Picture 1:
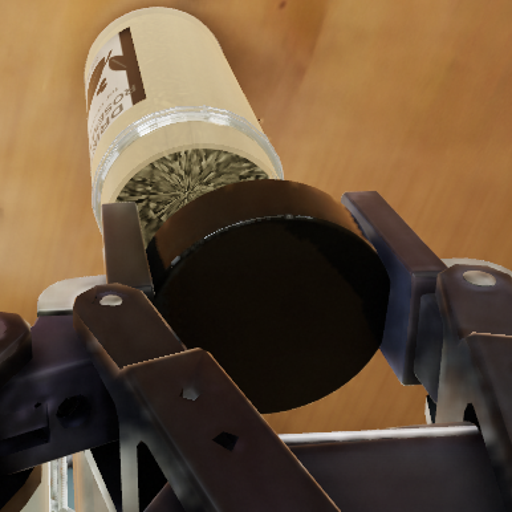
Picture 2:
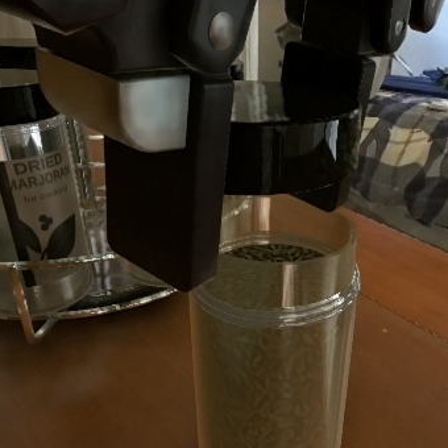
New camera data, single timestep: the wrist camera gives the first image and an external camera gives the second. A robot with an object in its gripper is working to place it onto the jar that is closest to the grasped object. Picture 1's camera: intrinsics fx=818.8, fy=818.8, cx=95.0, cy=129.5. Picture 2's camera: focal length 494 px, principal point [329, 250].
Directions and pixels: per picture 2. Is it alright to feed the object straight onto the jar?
Not yet. Shift the object 6 mm right and 6 mm away from the camera. Then slide it straight on.
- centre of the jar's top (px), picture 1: [196, 227]
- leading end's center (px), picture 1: [253, 280]
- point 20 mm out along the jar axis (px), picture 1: [212, 284]
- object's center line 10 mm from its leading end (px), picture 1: [266, 314]
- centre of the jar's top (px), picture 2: [276, 225]
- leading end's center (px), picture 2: [252, 158]
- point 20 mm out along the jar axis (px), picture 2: [278, 143]
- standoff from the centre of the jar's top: 18 mm
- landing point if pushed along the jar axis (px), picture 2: [252, 235]
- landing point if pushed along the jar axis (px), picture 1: [234, 228]
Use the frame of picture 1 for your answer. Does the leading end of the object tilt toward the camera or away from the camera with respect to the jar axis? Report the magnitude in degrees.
toward, 1.1°
